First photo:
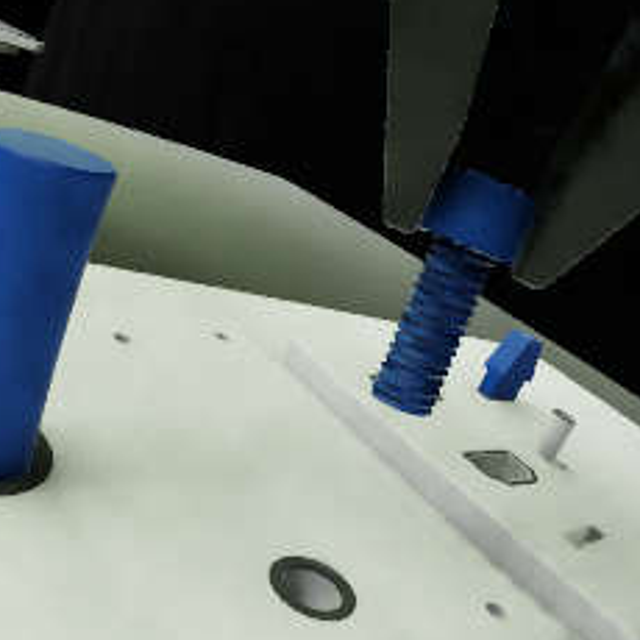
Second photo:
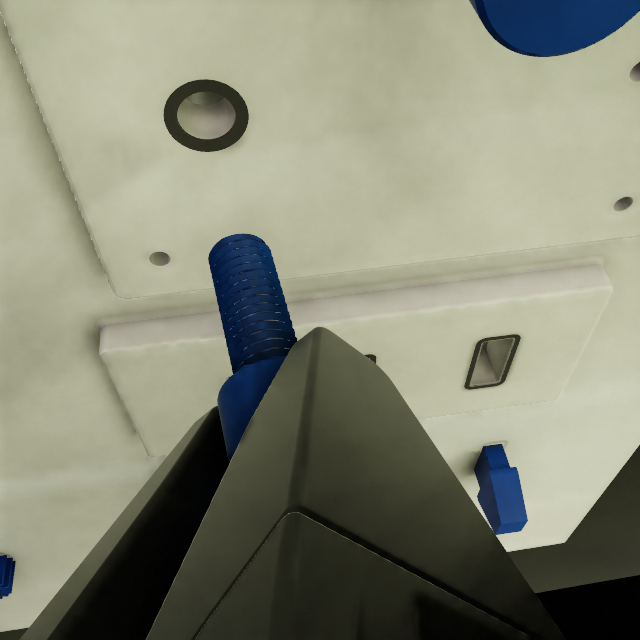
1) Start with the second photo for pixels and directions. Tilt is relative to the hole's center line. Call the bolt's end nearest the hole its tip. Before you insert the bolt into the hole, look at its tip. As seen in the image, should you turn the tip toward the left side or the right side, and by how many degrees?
The right side, 6.3 degrees
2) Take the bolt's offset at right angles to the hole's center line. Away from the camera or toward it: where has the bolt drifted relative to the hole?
Away from it
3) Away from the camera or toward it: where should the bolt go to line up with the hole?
Toward it
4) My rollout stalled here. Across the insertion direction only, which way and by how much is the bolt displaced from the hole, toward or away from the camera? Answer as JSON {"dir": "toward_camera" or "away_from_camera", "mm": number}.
{"dir": "away_from_camera", "mm": 1.6}
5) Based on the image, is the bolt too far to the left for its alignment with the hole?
No
